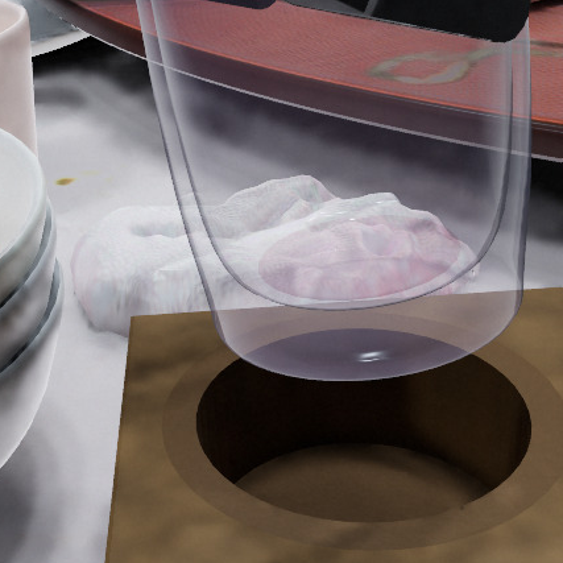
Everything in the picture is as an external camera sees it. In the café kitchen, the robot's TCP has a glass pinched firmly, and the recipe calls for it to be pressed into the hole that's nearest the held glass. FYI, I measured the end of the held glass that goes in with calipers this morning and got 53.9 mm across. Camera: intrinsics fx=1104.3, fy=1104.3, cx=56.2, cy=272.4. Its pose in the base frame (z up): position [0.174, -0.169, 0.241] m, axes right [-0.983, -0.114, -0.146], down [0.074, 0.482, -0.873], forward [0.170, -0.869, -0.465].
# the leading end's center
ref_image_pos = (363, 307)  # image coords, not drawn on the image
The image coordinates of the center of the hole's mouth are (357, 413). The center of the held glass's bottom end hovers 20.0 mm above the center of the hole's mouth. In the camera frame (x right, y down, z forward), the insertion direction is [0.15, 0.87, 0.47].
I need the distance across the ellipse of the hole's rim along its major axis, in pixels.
336 px
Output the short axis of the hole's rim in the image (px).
193 px
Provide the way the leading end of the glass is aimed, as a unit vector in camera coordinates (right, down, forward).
[0.22, 0.89, 0.39]
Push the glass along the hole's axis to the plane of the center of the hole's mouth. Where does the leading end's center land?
(365, 405)
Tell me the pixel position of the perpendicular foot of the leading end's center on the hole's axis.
(354, 314)
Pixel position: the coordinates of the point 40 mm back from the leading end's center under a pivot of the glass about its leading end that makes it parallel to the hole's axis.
(358, 76)
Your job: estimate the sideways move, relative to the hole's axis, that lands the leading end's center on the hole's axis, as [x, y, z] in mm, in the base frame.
[1.6, 2.1, 0.0]
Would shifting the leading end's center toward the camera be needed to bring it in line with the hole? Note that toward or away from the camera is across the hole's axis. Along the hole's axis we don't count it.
Yes
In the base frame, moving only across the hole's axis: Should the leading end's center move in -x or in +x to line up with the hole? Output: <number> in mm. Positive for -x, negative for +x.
-1.6
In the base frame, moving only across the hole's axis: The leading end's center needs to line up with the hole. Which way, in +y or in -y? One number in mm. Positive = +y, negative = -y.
2.1
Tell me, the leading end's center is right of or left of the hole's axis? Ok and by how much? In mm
Right, 1.4 mm
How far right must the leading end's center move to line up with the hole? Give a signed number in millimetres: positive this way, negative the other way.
-1.4
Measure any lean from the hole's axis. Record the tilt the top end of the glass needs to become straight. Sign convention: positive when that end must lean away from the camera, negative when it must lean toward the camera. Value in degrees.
-3.3°
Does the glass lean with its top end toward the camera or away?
away
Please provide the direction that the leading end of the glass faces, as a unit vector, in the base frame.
[-0.08, 0.07, -0.99]
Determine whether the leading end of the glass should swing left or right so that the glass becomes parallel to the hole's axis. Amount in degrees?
Left, 5.0 degrees
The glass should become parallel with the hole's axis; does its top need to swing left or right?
Right
